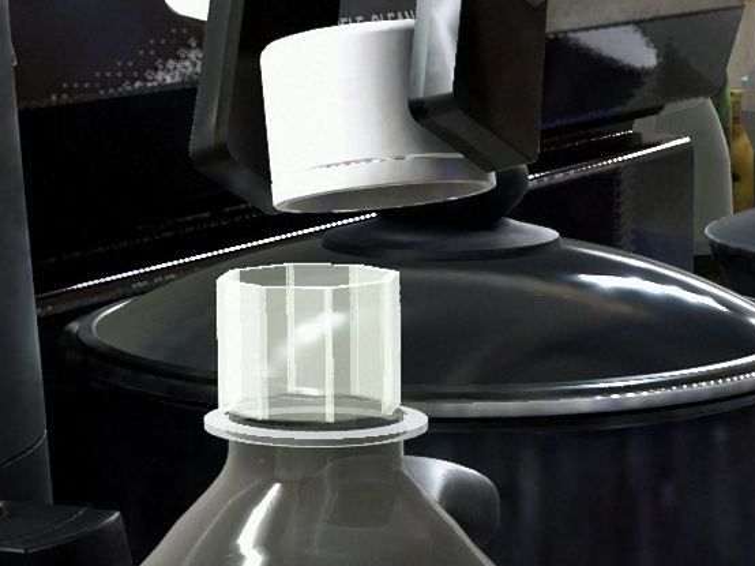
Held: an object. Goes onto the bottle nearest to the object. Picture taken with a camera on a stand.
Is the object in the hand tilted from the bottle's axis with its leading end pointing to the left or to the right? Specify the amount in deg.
right, 5.5 degrees
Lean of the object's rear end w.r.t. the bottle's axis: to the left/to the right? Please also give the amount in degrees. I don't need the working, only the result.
left, 5.5 degrees
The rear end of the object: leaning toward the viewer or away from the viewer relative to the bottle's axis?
away
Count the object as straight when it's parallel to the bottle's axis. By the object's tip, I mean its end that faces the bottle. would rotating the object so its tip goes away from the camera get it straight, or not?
yes
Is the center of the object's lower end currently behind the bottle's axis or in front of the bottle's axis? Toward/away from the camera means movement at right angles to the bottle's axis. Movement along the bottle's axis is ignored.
in front
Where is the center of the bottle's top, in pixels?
(308, 274)
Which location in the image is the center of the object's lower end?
(385, 199)
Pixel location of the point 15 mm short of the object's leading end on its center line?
(373, 92)
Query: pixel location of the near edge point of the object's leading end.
(384, 189)
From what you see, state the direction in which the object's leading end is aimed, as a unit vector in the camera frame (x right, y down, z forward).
[0.11, 0.99, -0.03]
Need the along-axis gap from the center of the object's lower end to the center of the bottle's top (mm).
11 mm
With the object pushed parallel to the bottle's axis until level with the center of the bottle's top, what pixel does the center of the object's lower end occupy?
(386, 279)
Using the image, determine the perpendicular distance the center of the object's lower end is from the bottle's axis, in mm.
13 mm
